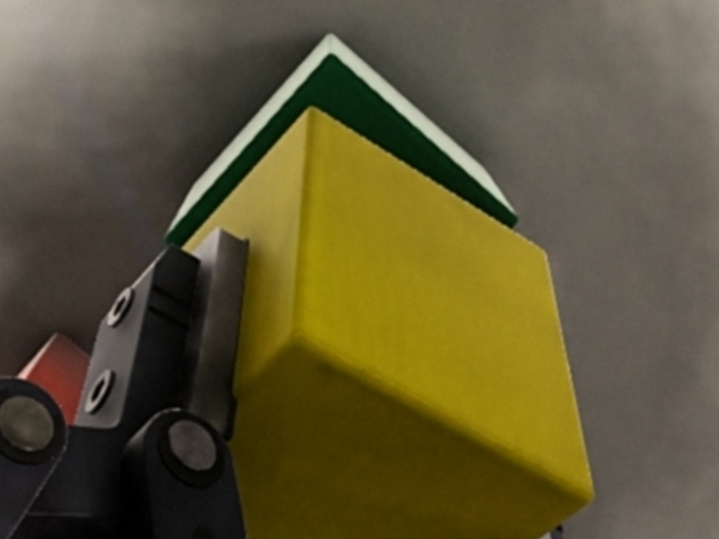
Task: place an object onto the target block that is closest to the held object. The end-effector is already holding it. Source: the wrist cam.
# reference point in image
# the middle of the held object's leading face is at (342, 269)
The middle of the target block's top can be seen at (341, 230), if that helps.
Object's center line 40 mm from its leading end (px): (338, 463)
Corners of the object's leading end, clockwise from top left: (310, 101), (547, 250), (368, 406), (143, 287)
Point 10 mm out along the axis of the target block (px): (341, 244)

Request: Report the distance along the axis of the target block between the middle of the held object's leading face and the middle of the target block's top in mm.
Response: Hard to tell from nearly end-on: roughly 20 to 43 mm. A side view would help.
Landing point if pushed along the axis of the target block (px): (340, 232)
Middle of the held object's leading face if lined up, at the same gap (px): (342, 267)

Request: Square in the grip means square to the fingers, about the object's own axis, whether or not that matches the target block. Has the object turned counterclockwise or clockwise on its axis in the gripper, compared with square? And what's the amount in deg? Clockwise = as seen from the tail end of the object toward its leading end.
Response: 0 degrees

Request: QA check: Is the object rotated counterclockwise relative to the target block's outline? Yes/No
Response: Yes

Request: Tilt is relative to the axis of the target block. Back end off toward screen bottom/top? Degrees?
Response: Toward screen bottom, 26°

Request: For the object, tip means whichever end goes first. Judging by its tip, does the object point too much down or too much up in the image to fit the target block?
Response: up
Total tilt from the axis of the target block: 26 degrees
